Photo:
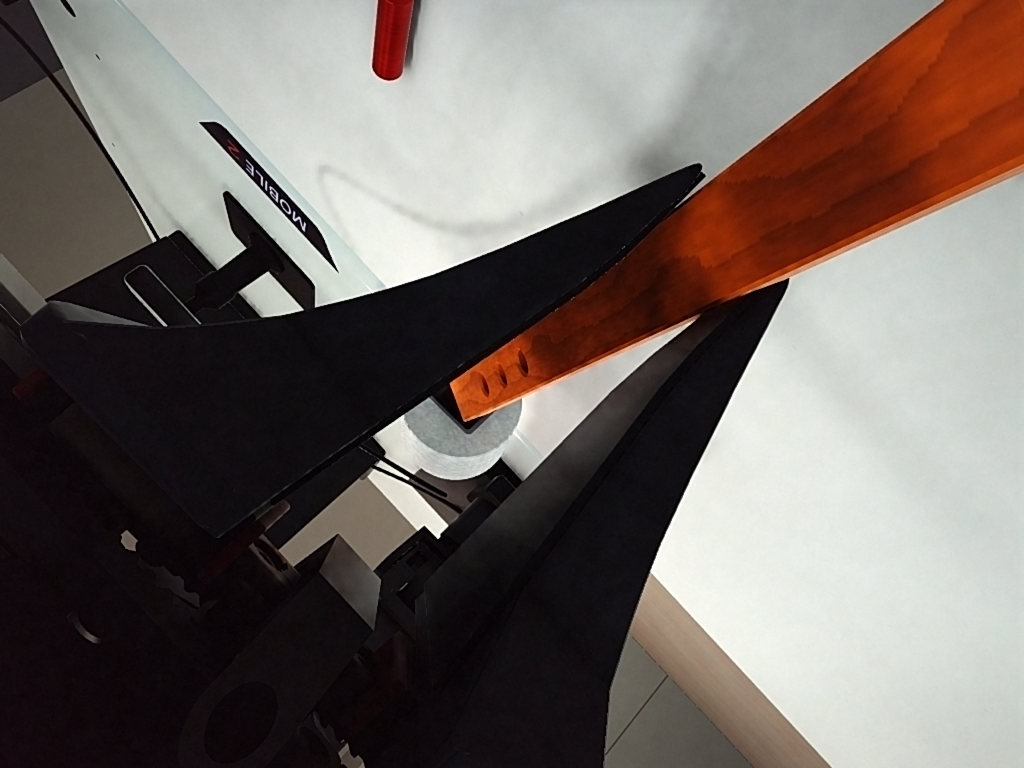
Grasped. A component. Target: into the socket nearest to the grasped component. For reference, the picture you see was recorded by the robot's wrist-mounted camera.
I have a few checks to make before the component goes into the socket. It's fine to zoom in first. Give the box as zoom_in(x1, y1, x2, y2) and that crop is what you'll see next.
zoom_in(340, 310, 550, 520)
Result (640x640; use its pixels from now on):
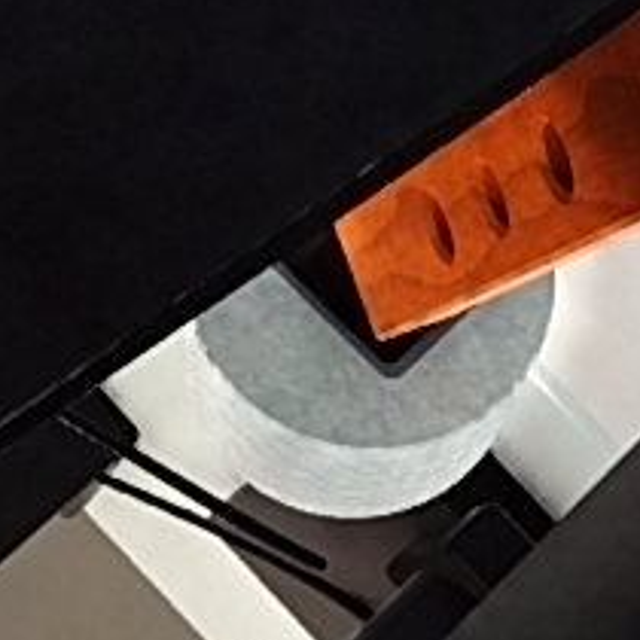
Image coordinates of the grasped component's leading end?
(391, 268)
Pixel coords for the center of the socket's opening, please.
(372, 270)
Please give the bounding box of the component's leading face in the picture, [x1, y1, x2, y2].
[331, 194, 450, 343]
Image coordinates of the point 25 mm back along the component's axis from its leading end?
(441, 238)
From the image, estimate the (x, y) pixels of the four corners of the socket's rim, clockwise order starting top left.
(270, 251), (355, 175), (472, 289), (388, 368)
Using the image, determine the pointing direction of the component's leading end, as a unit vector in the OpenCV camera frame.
[-0.28, 0.15, 0.95]
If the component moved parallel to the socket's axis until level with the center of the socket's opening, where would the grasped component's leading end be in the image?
(385, 289)
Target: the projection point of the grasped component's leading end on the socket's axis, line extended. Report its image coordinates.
(377, 248)
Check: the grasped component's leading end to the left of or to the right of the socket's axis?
Right
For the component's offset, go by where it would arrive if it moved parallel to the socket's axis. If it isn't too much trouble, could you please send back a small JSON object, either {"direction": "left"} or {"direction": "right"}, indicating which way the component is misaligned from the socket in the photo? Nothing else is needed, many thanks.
{"direction": "right"}
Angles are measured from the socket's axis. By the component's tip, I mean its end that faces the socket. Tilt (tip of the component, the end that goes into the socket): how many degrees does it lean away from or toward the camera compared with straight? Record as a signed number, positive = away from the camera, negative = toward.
9°
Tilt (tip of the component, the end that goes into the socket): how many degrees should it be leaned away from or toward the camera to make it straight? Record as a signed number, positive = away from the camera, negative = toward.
-9°
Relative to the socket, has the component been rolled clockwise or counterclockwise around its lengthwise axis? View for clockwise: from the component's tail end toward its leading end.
Clockwise
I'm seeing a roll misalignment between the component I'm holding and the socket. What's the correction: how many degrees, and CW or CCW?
23° CCW
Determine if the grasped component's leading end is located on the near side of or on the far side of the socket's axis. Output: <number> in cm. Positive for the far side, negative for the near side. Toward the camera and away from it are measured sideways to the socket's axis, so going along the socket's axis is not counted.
-0.2
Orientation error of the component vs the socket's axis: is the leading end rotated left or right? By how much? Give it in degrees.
10° left
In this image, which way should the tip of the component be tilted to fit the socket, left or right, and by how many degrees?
Right, 10 degrees
